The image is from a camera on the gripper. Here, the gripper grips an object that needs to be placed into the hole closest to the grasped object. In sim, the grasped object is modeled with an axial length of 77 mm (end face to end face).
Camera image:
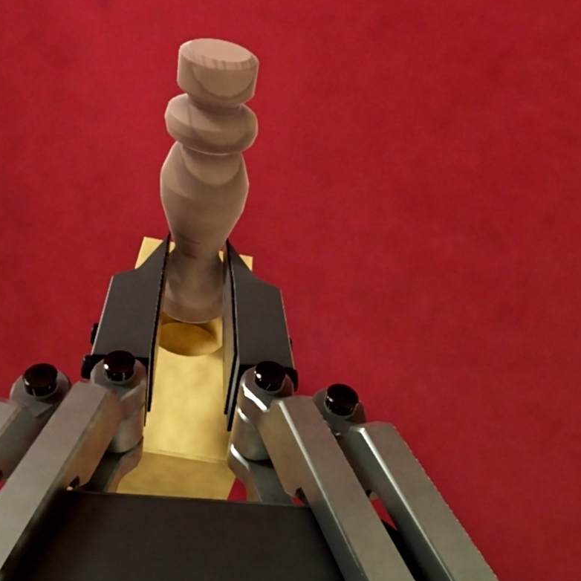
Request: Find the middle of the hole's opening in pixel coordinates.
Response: (187, 324)

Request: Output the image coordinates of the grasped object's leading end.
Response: (190, 300)

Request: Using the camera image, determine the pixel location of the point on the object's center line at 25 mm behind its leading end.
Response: (202, 238)

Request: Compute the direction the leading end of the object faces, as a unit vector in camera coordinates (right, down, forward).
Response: [-0.17, 0.76, 0.63]

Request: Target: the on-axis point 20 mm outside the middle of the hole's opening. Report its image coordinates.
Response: (196, 279)

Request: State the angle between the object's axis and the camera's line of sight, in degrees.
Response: 44.4

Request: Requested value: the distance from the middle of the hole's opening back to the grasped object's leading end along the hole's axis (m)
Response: 0.007

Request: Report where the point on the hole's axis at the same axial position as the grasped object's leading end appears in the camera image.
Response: (190, 309)

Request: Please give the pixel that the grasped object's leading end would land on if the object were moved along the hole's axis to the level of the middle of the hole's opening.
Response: (187, 316)

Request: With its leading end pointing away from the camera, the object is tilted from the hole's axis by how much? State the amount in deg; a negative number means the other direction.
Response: -1.4

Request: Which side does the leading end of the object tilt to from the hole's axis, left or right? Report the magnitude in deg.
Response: 0.5° right

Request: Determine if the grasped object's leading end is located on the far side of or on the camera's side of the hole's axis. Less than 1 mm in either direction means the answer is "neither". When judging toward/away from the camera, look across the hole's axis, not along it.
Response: far side

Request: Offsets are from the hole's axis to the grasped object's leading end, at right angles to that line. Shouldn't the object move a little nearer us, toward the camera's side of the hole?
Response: Yes
